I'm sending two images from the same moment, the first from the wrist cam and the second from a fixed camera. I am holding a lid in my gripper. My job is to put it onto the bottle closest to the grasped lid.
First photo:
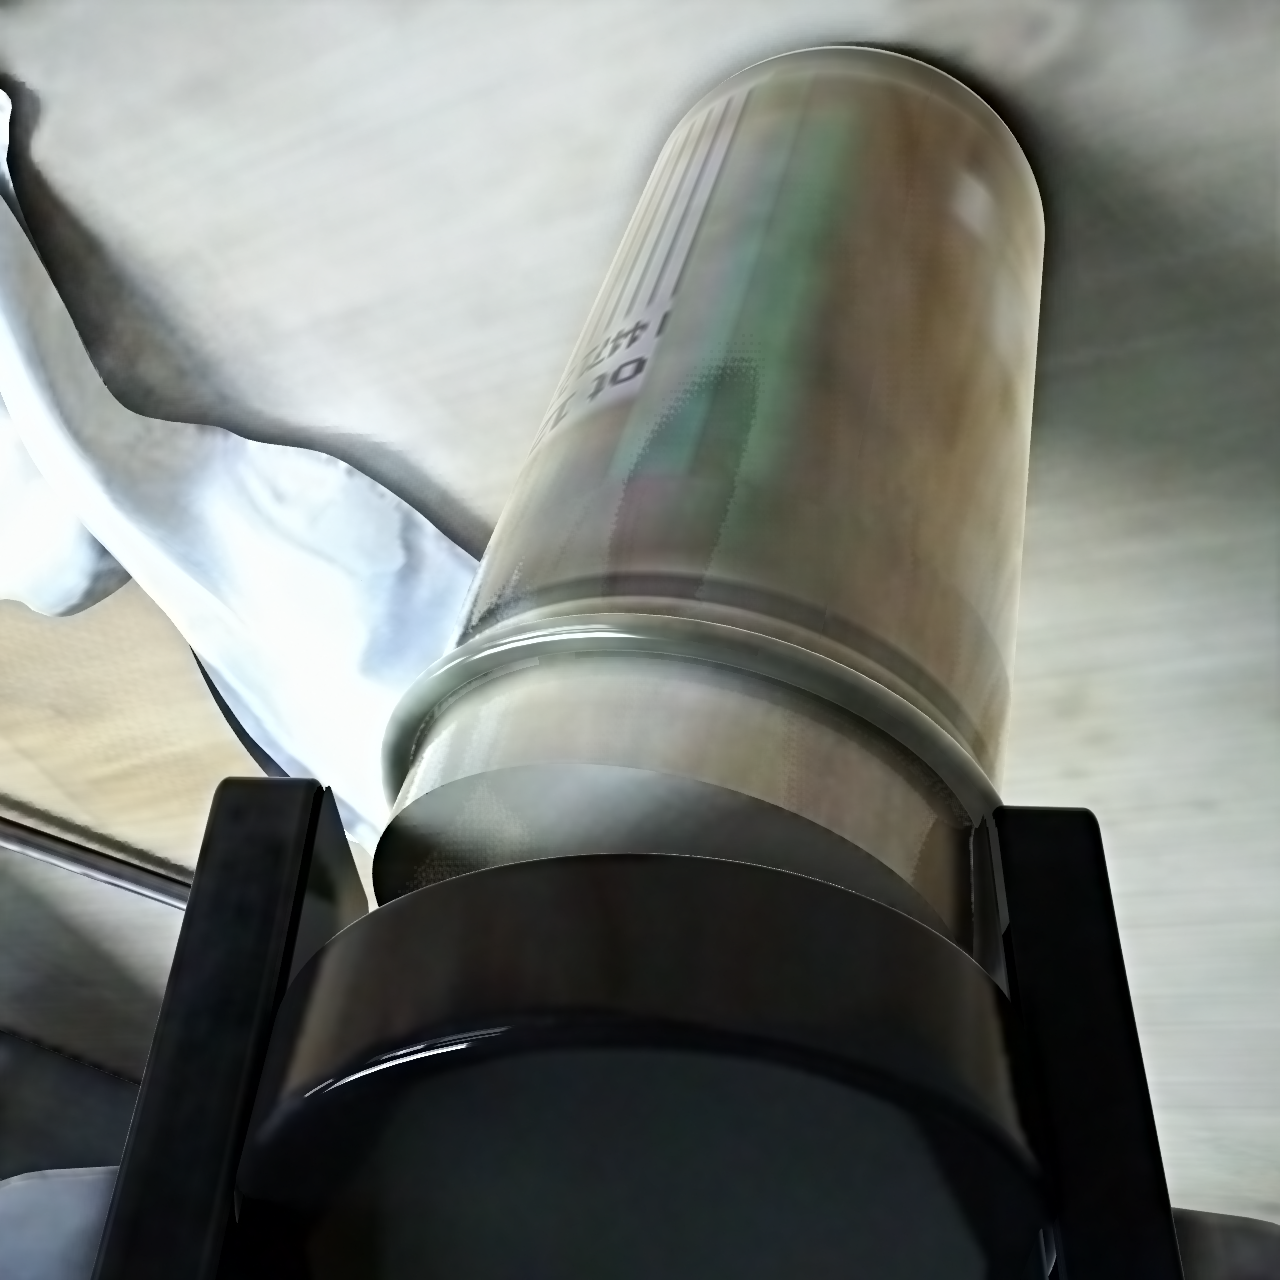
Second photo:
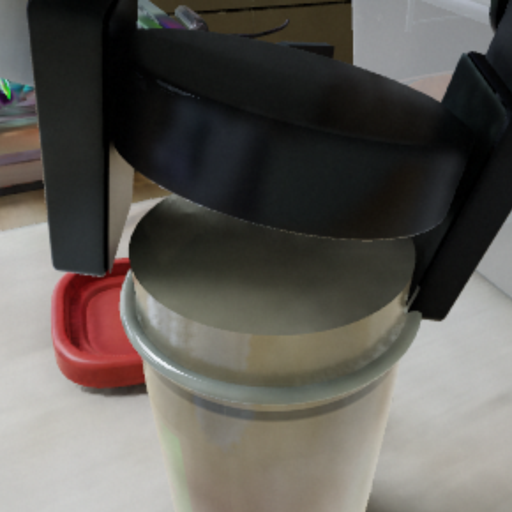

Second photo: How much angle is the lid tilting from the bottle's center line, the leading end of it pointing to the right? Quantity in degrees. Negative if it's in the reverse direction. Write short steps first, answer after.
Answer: Leading end at (287, 158)
10 mm back along its center line: (302, 89)
If it were straight, that would be at (289, 90)
The difference has a component of 13.0 px to the right
At about 7.23 px/mm, that's 13.0 / 7.23 = 1.8 mm
Its rear end leans asin(1.8 / 10) = 10° that way, so its leading end points to the left
Answer: -10

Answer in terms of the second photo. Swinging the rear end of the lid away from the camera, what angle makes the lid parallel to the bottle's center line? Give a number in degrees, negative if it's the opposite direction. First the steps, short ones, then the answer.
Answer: If it were straight, the lid would be seen about 65° from end-on
It's seen about 72° from end-on
Its rear end leans 72 - 65 = 7° further from the camera, so its leading end points nearer to the camera
Answer: -7

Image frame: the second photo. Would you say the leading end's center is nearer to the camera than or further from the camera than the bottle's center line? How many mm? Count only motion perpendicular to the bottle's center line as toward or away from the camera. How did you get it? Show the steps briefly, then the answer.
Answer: The second photo: leading end at (287, 158), bottle at (275, 238)
The first photo: leading end at (649, 1091), bottle at (660, 955)
Let g be the gap along the axis, d the offset away from the second photo's camera, and s the offset to the right in the second photo
s ≈ 1.7 mm
In the second photo it looks 11.9 mm out along the axis: 0.84 g + 0.55 d - 0.01 s = 11.9
In the first photo it looks 8.7 mm out along the axis: 0.87 g - 0.48 d - 0.03 s = 8.7
Solving: g = 11.9 mm, d = 3.4 mm
Answer: Further, 3.4 mm

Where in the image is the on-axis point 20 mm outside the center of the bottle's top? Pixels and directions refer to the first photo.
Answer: (593, 1222)

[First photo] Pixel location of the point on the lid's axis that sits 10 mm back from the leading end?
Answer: (643, 1238)

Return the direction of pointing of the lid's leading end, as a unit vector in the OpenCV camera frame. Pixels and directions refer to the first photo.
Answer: [0.04, -0.67, 0.74]

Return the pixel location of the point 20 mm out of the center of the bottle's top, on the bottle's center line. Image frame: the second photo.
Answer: (276, 113)

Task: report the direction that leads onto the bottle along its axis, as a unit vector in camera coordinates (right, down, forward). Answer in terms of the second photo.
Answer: [-0.06, 0.75, 0.66]

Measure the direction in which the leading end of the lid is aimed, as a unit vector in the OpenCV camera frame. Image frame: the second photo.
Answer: [-0.24, 0.80, 0.55]

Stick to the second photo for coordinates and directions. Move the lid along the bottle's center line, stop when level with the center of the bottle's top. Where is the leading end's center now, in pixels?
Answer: (285, 227)

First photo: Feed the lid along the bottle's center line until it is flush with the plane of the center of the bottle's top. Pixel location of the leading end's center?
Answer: (686, 936)

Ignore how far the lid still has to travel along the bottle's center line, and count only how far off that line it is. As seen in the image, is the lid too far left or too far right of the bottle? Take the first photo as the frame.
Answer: Too far right

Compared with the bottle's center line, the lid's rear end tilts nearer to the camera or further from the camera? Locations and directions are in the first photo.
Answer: Nearer
